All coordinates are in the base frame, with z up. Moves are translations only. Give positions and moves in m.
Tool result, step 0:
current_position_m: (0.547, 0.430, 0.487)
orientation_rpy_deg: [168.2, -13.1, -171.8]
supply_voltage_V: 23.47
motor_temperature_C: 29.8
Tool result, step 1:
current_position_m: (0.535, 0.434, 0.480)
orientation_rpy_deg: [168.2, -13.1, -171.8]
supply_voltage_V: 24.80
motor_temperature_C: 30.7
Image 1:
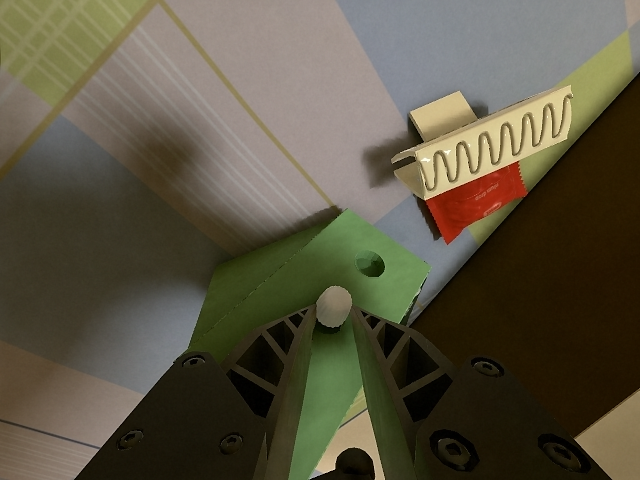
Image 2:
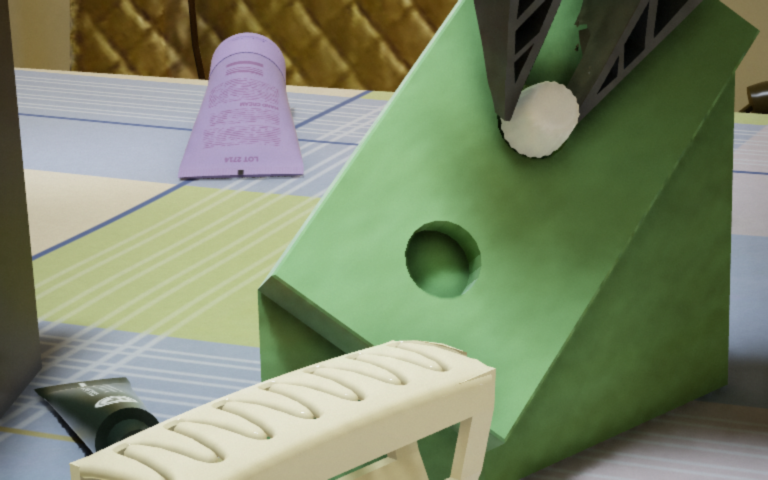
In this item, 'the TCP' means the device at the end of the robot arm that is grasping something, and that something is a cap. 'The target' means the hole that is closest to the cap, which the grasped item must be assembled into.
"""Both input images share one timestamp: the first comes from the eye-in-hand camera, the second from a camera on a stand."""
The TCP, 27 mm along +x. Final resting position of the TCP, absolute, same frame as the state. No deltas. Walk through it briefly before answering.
Now at (0.535, 0.434, 0.480)
Move by (0.027, 0.000, 0.000)
x: 0.535 + 0.027 = 0.562
y: 0.434 + 0.000 = 0.434
z: 0.480 + 0.000 = 0.480
Answer: (0.562, 0.434, 0.480)
